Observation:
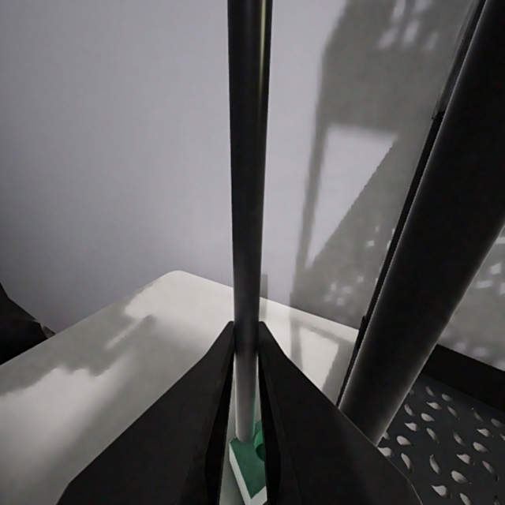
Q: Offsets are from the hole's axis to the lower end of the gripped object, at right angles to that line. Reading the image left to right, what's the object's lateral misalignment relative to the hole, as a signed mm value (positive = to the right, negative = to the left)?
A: -16.1 mm
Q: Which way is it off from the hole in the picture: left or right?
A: Left
